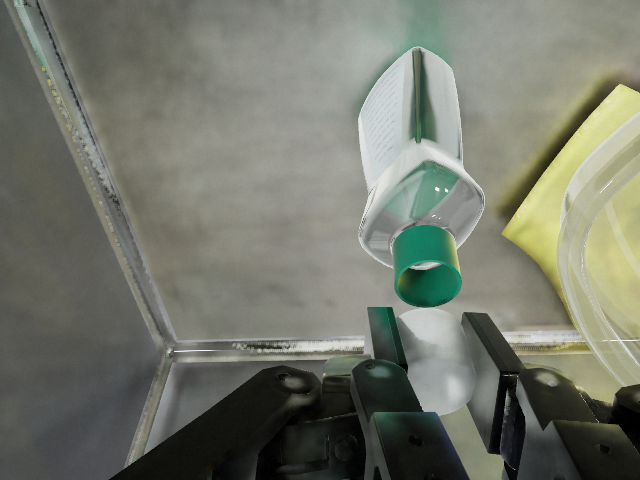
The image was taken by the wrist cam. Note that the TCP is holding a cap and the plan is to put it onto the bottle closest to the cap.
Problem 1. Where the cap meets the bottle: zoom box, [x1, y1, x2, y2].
[270, 210, 510, 450]
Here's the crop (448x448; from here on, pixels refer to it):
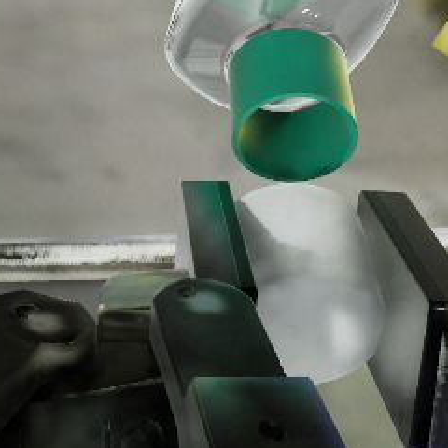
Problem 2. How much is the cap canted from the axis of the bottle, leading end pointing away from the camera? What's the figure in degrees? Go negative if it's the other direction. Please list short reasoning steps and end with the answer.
If it were straight, the cap would be seen about 50° from end-on
It's seen about 45° from end-on
Its back end leans 50 - 45 = 5° nearer to the camera, so its leading end points further from the camera
Answer: 5
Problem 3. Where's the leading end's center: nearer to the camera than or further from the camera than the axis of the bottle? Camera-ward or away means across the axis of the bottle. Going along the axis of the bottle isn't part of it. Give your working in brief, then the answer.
Leading end at (286, 238), bottle at (294, 139)
Gap along the axis ≈ 17.2 mm
Pushed straight on, it lands at (277, 157)
Its miss has a component of 16.3 px further from the camera
Scale that way ≈ 4.33 px/mm
Offset = 16.3 / 4.33 = 3.8 mm
Answer: Further
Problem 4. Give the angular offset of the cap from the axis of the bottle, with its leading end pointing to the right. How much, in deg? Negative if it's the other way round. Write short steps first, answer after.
Leading end at (286, 238)
10 mm back along its center line: (296, 287)
If it were straight, that would be at (291, 292)
The difference has a component of 4.7 px to the right
At about 7.01 px/mm, that's 4.7 / 7.01 = 0.7 mm
Its back end leans asin(0.7 / 10) = 4° that way, so its leading end points to the left
Answer: -4
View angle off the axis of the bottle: 45°
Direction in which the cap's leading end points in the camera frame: [0.00, -0.57, 0.82]
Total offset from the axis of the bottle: 4.9 mm
